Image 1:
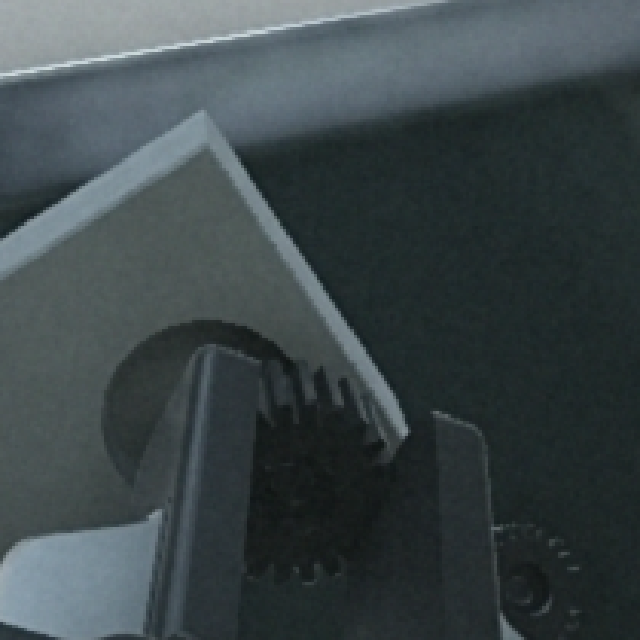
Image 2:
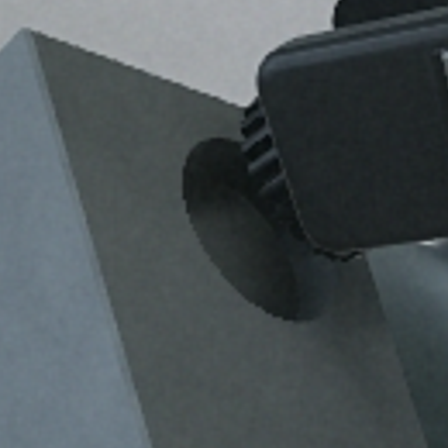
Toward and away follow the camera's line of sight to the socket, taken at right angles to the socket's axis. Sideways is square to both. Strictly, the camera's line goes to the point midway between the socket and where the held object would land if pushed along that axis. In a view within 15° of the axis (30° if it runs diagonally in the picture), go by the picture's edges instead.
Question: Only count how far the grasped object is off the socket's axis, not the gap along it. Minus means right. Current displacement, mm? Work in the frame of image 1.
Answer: -8.6 mm
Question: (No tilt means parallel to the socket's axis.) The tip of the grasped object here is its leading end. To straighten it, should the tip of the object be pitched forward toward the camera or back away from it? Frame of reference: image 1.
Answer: The tip should be pitched back away from the camera.
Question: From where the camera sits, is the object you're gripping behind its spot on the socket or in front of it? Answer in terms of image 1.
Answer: Behind
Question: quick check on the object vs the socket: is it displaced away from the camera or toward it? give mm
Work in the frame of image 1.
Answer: away from the camera, 3.1 mm
